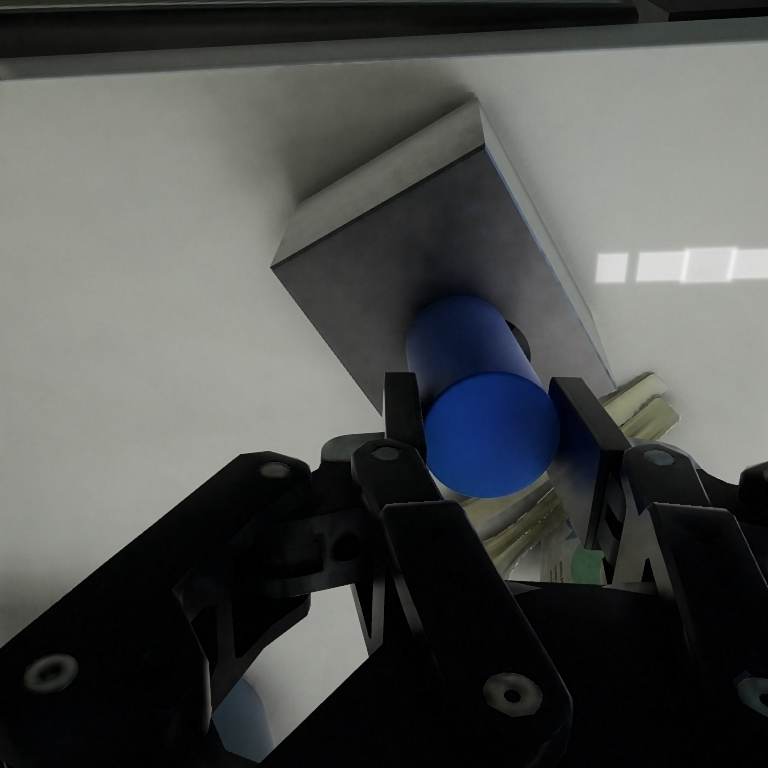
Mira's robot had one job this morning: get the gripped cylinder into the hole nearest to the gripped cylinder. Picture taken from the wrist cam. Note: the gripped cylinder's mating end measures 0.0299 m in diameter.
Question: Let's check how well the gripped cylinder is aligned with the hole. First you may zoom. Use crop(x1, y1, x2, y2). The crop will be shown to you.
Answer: crop(210, 120, 630, 540)
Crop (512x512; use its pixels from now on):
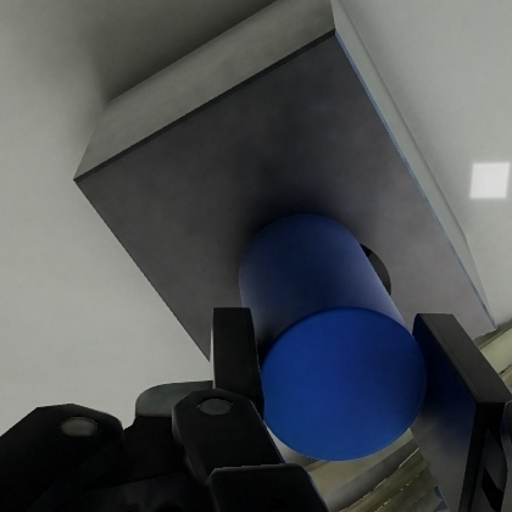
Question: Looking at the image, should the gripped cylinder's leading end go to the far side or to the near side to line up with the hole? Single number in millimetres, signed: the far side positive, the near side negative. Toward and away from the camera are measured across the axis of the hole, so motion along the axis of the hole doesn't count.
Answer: +7.1
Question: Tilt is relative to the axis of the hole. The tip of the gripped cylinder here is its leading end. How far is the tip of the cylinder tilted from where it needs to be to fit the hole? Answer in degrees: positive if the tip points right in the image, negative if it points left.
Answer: -6°
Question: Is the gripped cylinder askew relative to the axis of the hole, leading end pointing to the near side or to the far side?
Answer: Far side
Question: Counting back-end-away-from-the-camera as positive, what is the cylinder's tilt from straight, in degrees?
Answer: -11 degrees
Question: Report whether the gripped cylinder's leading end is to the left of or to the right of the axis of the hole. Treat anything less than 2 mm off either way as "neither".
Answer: Left
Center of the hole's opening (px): (326, 292)
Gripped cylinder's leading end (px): (302, 275)
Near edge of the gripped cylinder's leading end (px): (297, 213)
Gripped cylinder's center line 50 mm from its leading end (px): (332, 365)
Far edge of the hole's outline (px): (329, 345)
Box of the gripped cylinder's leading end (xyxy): [238, 213, 366, 334]
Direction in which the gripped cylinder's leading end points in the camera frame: [-0.02, -0.38, 0.93]
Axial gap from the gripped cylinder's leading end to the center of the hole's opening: 3.1 mm
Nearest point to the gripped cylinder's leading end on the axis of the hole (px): (326, 299)
